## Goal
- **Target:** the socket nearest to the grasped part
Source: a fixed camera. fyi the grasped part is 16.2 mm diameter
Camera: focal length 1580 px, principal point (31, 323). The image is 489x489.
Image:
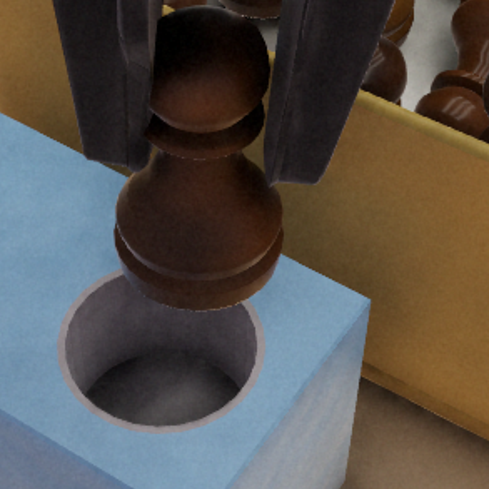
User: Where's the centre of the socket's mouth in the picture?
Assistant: (160, 344)
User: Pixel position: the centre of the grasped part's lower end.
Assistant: (197, 256)
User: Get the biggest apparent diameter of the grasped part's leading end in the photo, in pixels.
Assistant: 161 px
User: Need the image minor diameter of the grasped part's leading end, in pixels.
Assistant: 116 px
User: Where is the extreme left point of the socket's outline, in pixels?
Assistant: (64, 346)
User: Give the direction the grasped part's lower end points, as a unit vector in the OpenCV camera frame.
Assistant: [0.06, 0.66, 0.75]
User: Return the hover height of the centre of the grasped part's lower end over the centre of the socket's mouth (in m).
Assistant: 0.0175 m
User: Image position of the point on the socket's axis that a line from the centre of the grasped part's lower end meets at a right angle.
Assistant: (156, 244)
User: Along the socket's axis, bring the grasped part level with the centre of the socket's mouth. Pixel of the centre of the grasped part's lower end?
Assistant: (198, 355)
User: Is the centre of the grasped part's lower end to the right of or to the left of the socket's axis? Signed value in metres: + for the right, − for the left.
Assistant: 0.0040
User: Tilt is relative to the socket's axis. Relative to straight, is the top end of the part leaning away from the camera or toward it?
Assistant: It leans 7 degrees away from the camera.
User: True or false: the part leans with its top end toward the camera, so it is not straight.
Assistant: False
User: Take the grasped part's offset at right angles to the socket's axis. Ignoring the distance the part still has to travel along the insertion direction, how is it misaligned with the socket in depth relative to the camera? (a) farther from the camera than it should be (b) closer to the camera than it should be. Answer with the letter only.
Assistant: b
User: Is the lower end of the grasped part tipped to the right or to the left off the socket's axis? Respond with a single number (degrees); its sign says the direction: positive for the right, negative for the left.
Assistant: -1
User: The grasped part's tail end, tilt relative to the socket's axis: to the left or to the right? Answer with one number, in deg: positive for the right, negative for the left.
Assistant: 1
